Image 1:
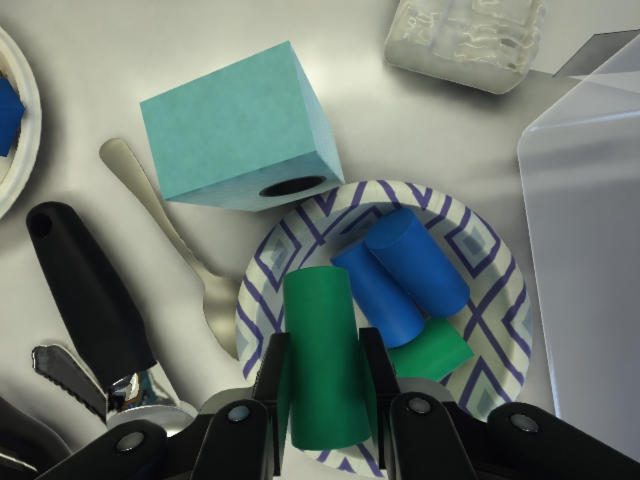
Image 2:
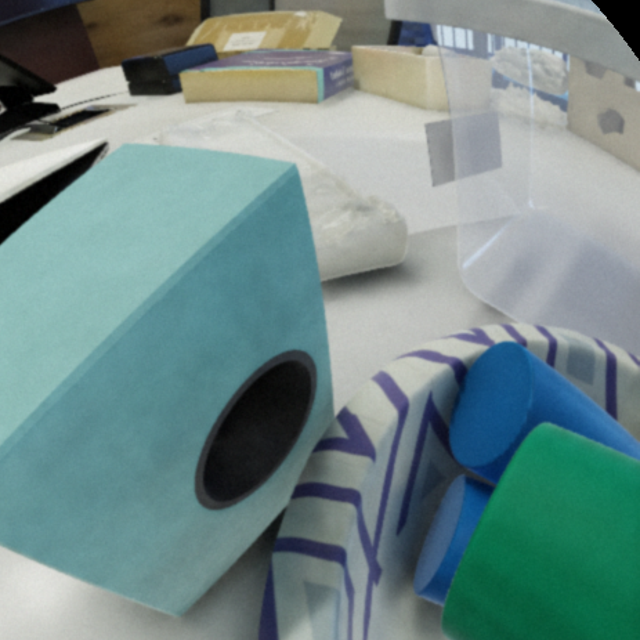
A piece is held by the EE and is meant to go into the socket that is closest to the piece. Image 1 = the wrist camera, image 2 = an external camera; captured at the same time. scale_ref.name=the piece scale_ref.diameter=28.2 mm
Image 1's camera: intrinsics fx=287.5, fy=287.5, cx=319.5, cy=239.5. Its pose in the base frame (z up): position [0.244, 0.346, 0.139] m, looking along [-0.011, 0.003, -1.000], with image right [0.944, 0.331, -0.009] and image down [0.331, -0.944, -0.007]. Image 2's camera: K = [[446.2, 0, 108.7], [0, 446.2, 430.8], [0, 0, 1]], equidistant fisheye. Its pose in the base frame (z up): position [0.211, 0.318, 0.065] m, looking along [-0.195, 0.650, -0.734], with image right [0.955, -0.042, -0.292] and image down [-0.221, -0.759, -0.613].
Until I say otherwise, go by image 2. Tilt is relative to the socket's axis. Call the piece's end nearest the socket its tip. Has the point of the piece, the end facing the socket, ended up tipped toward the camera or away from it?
Away from it
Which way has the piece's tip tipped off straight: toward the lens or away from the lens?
Away from the lens, by 22°.
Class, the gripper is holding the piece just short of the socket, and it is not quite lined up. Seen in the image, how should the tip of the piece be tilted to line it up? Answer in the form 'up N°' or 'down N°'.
up 6°
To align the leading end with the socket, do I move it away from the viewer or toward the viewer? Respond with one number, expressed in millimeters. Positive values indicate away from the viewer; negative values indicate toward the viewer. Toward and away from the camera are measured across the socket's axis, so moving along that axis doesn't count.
13
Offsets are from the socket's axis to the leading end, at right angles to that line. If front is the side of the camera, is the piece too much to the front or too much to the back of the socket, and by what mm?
Too much to the front, 13 mm.
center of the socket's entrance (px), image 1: (293, 187)
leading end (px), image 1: (315, 276)
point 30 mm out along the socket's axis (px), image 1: (308, 247)
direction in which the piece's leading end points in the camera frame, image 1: [-0.11, -0.92, 0.38]
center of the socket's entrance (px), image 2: (262, 435)
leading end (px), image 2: (505, 534)
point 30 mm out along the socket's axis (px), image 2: (399, 536)
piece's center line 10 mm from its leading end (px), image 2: (569, 572)
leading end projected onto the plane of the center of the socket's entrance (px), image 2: (262, 369)
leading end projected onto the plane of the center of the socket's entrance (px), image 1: (291, 179)
